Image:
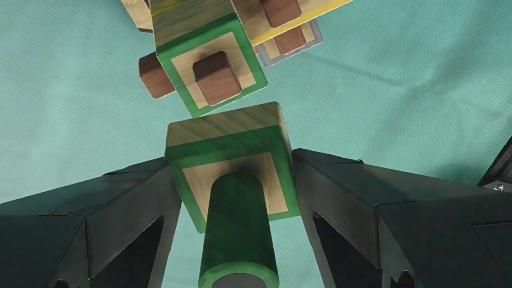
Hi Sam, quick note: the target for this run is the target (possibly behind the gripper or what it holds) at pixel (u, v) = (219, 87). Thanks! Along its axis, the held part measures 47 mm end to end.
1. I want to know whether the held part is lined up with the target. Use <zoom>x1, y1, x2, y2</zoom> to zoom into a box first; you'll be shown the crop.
<zoom>90, 0, 370, 280</zoom>
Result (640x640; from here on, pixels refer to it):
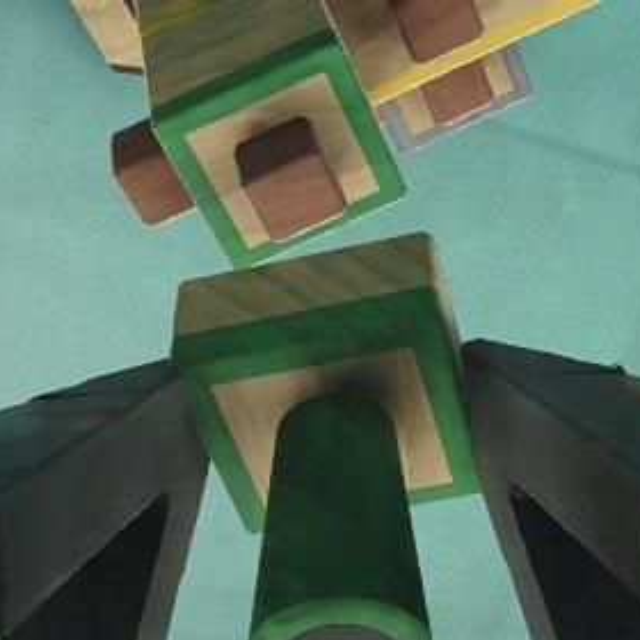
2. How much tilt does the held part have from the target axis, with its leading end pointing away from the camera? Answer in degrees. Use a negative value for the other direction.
-4
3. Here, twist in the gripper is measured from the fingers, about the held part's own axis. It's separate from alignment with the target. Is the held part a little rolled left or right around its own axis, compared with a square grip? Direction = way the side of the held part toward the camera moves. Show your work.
Across its leading end, its midline runs from [215, 368] to [456, 320]
Square in the fingers, that would run from [209, 350] to [458, 339]
So it's rolled about 12° left
Answer: Left
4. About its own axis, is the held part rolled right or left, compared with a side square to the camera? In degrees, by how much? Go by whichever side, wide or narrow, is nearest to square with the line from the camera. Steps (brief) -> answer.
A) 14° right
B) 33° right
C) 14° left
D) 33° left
Across its leading end, its midline runs from [215, 368] to [456, 320]
Square to the camera, that would run from [209, 347] to [458, 342]
So it's rolled about 14° left
Answer: C
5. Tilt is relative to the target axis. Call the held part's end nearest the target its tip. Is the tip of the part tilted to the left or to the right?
The tip is tilted to the right.
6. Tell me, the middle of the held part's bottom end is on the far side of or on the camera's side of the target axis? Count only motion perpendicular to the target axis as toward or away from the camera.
Camera's side
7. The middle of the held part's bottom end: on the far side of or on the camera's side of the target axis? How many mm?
2.8 mm to the camera's side
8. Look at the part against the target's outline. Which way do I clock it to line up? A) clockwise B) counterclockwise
B
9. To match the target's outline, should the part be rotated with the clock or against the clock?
against
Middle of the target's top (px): [295, 200]
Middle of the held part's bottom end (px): [334, 344]
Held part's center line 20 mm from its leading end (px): [336, 462]
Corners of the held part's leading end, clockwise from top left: [174, 277], [430, 223], [479, 405], [250, 449]
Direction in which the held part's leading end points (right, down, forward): [-0.04, -0.67, 0.74]
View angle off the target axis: 32°
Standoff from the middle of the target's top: 40.0 mm
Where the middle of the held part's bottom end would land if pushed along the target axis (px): [288, 185]
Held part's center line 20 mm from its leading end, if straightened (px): [364, 448]
